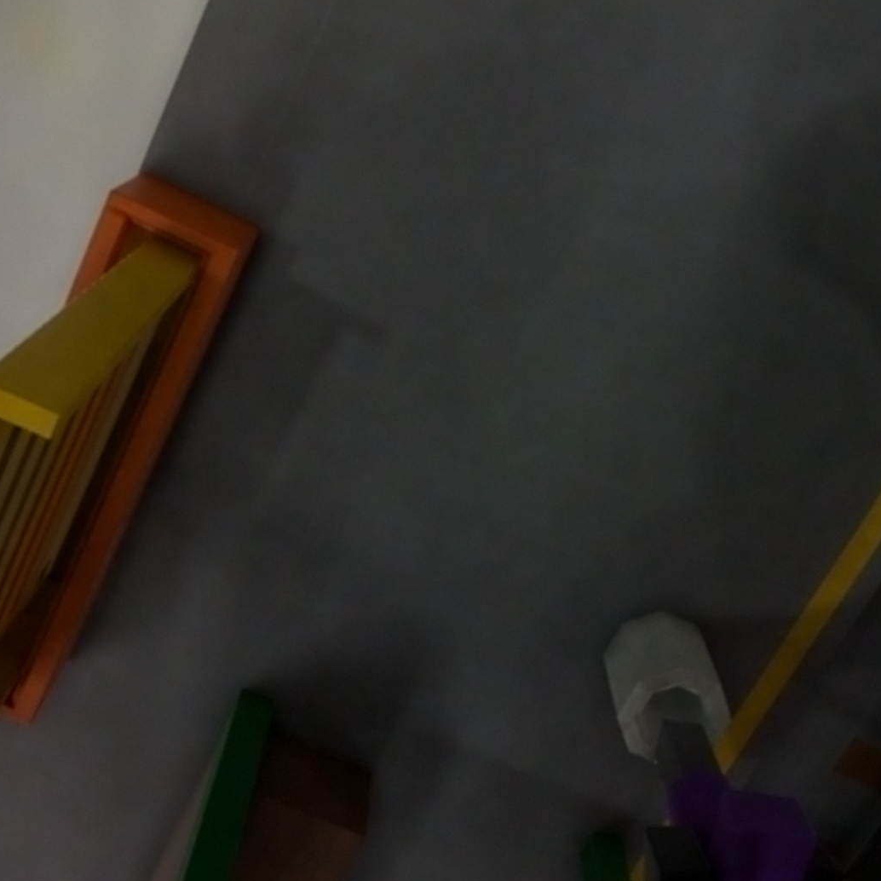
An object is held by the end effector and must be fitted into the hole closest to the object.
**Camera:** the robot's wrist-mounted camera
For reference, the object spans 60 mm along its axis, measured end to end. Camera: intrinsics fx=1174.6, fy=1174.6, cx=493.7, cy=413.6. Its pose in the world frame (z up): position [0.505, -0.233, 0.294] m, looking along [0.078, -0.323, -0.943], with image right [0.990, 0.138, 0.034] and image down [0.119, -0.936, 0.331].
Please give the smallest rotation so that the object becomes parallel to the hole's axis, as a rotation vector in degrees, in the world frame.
[6, 1, 0]

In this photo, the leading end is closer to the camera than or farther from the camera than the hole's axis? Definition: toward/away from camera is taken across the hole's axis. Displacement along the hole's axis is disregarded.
Closer

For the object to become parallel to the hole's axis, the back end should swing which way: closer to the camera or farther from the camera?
Farther

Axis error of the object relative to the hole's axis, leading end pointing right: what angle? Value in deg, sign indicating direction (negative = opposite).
-2

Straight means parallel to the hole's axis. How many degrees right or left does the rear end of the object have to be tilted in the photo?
2° left.

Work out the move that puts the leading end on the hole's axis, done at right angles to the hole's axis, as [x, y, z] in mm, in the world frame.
[2.5, -4.0, 0.0]

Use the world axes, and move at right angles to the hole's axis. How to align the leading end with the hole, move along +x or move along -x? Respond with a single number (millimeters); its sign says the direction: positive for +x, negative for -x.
2.5

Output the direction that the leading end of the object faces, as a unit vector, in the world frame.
[0.02, -0.10, -0.99]
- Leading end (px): (676, 732)
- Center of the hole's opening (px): (674, 719)
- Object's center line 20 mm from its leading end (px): (696, 788)
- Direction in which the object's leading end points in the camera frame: [-0.03, -0.23, 0.97]
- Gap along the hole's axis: 10.8 mm
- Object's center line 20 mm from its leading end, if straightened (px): (696, 797)
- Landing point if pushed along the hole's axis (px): (666, 701)
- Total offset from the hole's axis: 4.7 mm
